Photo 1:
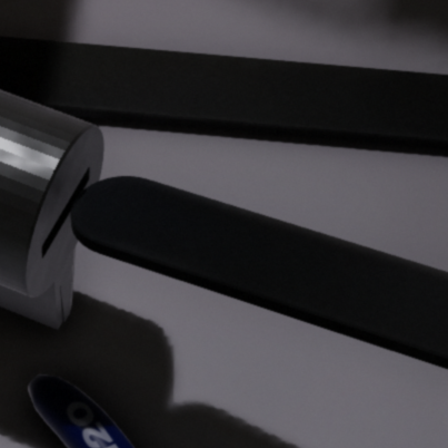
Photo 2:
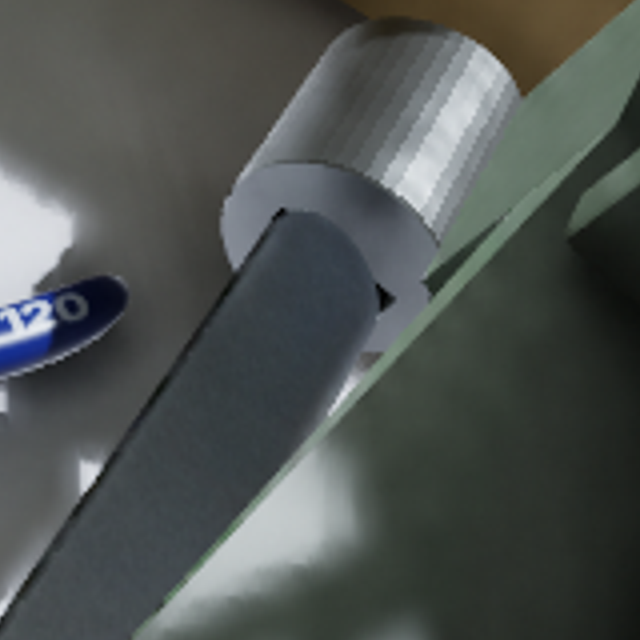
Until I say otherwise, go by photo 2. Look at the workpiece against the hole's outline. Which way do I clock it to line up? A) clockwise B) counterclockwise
B
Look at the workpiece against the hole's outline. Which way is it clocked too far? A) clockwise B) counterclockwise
A
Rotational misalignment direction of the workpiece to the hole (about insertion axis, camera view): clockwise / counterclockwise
clockwise
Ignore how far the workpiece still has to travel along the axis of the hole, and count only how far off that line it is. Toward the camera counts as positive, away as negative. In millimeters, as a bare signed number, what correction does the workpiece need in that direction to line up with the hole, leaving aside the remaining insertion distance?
-8.6
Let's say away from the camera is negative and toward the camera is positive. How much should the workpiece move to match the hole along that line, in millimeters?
-8.6 mm
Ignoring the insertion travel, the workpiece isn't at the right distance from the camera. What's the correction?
Move it farther from the camera.
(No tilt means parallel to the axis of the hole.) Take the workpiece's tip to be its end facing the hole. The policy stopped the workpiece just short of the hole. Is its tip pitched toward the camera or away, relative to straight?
Its tip is pitched away from the camera.
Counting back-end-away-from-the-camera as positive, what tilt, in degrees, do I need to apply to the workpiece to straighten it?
9 degrees
